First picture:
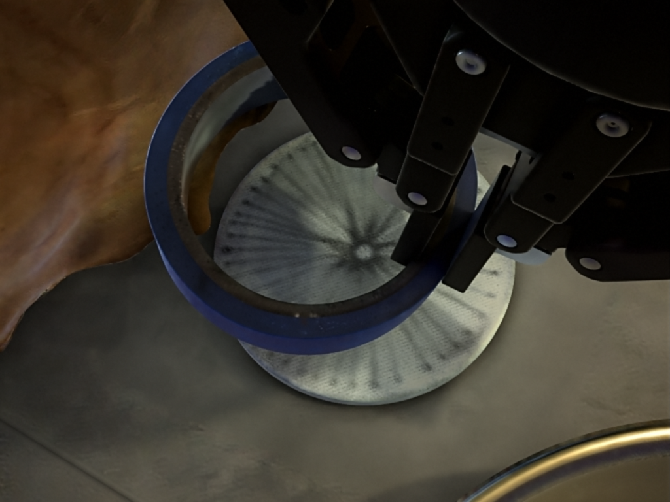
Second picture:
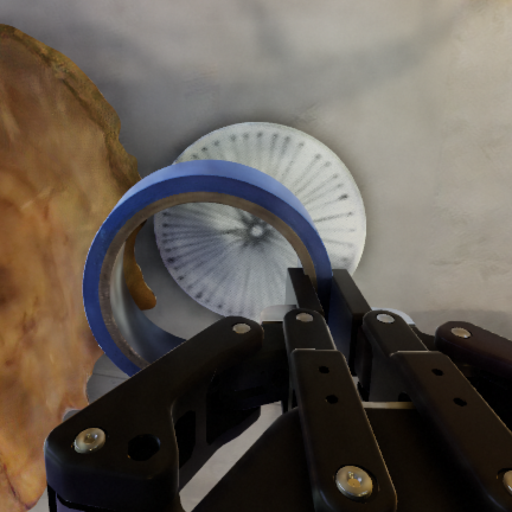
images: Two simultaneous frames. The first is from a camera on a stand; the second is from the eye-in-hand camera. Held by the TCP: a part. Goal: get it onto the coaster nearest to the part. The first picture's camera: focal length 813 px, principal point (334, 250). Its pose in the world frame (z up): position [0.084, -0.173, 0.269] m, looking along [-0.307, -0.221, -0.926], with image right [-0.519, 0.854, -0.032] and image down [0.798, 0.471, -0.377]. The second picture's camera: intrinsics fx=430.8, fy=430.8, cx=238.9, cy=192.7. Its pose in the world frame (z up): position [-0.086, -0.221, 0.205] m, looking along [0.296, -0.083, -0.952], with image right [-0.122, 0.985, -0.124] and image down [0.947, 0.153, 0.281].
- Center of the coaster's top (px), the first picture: (363, 251)
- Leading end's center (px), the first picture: (308, 204)
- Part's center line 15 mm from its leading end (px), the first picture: (310, 185)
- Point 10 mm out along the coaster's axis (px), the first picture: (363, 240)
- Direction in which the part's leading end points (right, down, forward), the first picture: [-0.08, 0.31, 0.95]
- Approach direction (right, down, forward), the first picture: [0.03, 0.38, 0.93]
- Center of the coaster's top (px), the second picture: (256, 230)
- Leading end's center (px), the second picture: (210, 268)
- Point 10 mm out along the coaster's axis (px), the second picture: (254, 238)
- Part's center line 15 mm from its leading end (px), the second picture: (208, 286)
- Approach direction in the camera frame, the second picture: [0.12, -0.28, 0.95]
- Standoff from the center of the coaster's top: 33.4 mm
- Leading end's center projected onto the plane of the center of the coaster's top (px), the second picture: (223, 238)
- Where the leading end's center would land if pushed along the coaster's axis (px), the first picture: (314, 246)

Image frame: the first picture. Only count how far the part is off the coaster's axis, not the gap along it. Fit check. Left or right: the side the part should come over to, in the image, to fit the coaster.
Right

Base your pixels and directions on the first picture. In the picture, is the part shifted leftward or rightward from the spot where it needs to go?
It's shifted leftward.

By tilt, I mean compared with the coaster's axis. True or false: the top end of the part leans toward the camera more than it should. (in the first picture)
True

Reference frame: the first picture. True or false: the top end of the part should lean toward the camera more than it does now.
False

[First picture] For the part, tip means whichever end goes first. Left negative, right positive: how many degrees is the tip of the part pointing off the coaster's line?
-6°

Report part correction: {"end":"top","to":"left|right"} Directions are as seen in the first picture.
{"end":"top","to":"left"}

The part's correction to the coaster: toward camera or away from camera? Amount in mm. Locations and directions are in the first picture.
Toward camera, 3.4 mm.
